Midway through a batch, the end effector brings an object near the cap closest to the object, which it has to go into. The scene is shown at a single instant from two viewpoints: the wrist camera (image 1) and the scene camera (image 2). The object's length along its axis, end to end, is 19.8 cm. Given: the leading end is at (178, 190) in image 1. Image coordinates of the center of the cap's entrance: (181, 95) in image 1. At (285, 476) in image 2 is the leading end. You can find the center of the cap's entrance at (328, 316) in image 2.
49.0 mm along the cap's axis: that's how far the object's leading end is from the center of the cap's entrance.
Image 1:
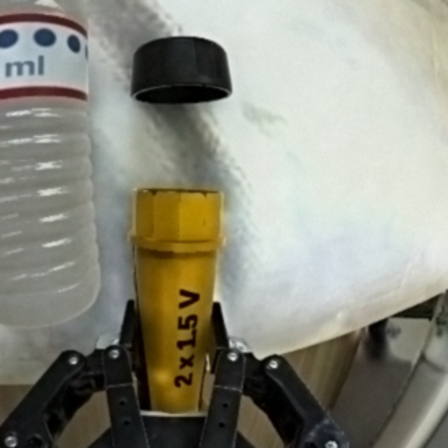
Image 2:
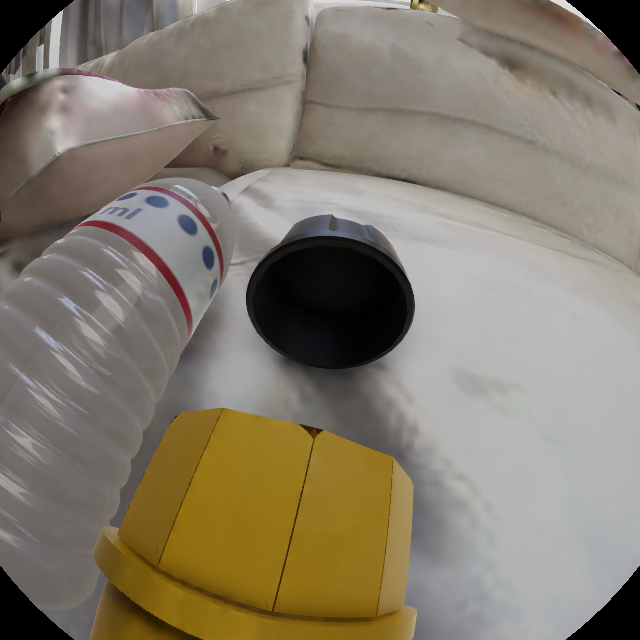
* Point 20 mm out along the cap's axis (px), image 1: (183, 133)
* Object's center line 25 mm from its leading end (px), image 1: (176, 238)
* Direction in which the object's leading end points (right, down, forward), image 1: [0.03, -0.98, -0.21]
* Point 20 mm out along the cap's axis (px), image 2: (323, 368)
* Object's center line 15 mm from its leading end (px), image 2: (264, 551)
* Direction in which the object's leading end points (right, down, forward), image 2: [0.18, -0.62, 0.76]
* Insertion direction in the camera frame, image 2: [0.09, -0.66, 0.74]
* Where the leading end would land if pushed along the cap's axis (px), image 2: (313, 308)
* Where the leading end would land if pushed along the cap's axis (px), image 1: (174, 94)

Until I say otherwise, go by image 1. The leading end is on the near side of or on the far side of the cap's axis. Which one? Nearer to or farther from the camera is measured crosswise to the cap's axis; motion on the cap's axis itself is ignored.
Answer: Near side

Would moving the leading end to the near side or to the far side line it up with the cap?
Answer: Far side

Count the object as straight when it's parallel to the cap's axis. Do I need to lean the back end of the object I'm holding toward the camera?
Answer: No.

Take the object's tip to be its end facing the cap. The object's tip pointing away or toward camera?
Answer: away

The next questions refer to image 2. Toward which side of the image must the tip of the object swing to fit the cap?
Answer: Left

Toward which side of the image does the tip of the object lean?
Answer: Right
